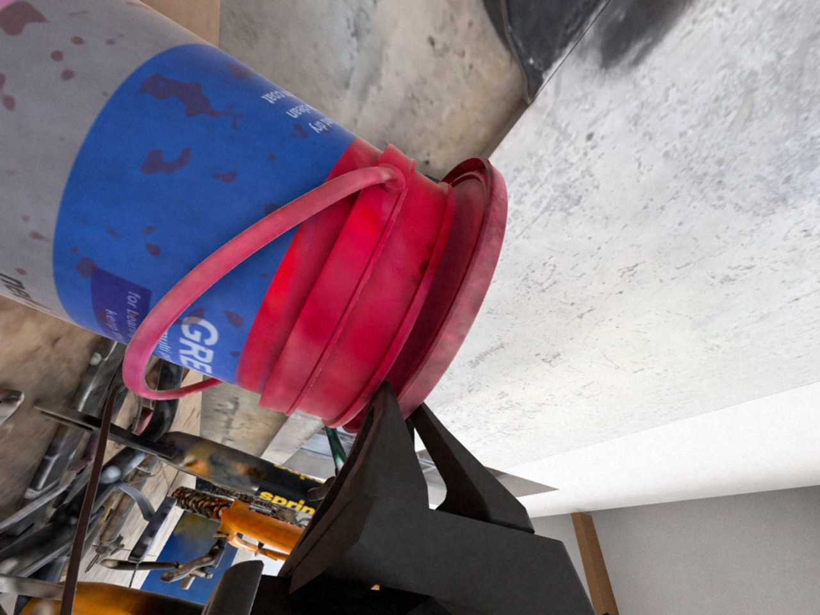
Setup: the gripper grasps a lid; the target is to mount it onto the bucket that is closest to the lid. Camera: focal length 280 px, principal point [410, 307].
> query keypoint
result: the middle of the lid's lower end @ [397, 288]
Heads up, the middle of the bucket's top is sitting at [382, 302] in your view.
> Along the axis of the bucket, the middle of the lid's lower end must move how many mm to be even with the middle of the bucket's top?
3 mm
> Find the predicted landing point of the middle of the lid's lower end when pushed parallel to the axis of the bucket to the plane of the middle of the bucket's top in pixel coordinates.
[393, 286]
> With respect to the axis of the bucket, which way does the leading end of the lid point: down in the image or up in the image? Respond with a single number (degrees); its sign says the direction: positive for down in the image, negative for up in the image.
1.1
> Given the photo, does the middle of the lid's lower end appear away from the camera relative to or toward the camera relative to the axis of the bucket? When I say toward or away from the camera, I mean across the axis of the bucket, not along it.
toward
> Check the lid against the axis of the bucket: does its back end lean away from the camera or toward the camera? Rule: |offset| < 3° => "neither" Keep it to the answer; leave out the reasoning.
neither
